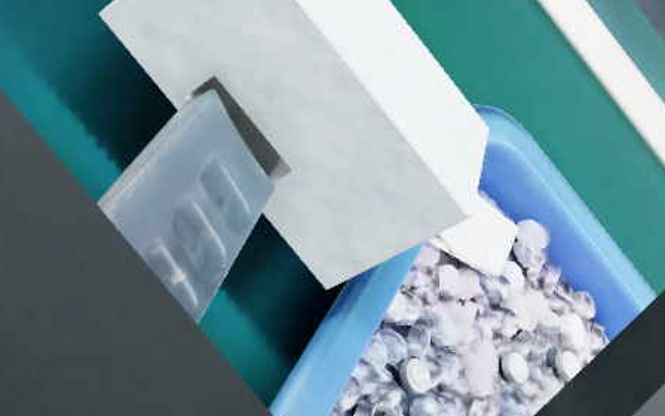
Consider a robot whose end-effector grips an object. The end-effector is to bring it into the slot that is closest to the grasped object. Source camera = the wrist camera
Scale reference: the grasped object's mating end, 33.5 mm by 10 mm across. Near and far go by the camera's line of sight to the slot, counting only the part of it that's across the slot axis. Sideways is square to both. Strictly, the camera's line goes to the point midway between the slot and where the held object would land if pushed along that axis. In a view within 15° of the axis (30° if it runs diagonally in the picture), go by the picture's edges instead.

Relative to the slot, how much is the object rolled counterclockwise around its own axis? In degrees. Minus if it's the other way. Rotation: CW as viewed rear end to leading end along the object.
-8
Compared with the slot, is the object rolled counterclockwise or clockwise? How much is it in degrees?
Clockwise, 8°
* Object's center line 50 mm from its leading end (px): (163, 240)
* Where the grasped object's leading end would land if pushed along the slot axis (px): (244, 126)
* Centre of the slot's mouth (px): (238, 133)
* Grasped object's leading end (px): (231, 144)
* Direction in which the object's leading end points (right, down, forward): [0.36, -0.42, 0.84]
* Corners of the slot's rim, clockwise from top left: (184, 96), (214, 75), (292, 170), (261, 189)
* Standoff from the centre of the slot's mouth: 0.012 m
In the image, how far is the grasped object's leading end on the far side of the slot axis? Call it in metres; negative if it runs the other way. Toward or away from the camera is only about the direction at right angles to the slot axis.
-0.003
